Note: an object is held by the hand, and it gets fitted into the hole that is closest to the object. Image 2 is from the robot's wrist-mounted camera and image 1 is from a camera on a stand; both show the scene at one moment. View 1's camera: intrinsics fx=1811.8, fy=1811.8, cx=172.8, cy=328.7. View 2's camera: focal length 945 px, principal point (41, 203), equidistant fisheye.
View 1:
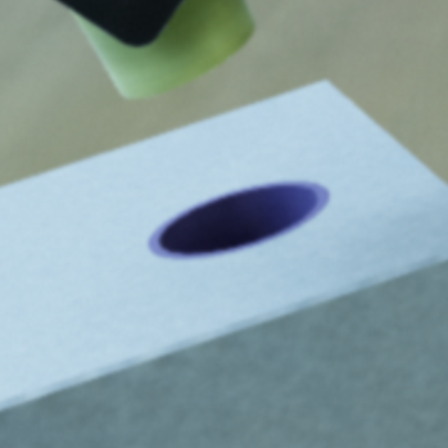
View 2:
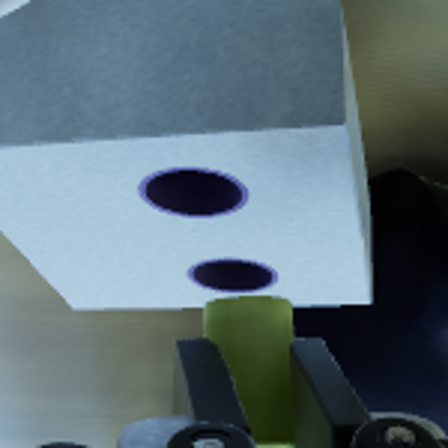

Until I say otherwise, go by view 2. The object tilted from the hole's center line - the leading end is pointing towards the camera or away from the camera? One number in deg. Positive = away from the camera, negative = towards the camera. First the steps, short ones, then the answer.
If it were straight, the object would be seen about 69° from end-on
It's seen about 80° from end-on
Its back end leans 80 - 69 = 11° away from the camera, so its leading end points towards the camera
So: -11
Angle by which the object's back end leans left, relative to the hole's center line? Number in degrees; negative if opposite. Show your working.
Leading end at (248, 303)
20 mm back along its center line: (250, 413)
If it were straight, that would be at (241, 410)
The difference has a component of 9.7 px right
At about 5.66 px/mm, that's 9.7 / 5.66 = 1.7 mm
Its back end leans asin(1.7 / 20) = 5° that way, so its leading end points left
So: -5
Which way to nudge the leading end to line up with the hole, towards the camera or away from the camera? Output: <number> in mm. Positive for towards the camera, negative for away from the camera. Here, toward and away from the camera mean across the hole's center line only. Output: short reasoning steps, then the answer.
View 2: leading end at (248, 303), hole at (193, 193)
View 1: leading end at (188, 58), hole at (238, 218)
Let g be the gap along the axis, d the offset away from view 2's camera, and s the offset to the right in view 2
s ≈ 11.4 mm
In view 2 it looks 19.0 mm out along the axis: 0.89 g + 0.45 d - 0.02 s = 19.0
In view 1 it looks -0.2 mm across the axis (right is positive): -0.99 d - 0.12 s = -0.2
Solving: g = 22.2 mm, d = -1.2 mm
So: -1.2
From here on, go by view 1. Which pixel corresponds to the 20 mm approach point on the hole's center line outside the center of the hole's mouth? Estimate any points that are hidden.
(189, 53)
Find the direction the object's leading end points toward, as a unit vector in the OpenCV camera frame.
[0.45, 0.80, 0.40]
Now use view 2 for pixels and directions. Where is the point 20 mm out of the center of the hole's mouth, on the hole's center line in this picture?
(186, 290)
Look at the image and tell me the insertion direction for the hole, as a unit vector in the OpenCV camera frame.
[0.13, -0.89, 0.43]
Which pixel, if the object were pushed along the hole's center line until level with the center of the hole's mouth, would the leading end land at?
(253, 194)
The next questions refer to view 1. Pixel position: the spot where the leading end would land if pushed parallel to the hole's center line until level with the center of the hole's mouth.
(245, 251)
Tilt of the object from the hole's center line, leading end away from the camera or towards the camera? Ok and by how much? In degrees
Away, 4°
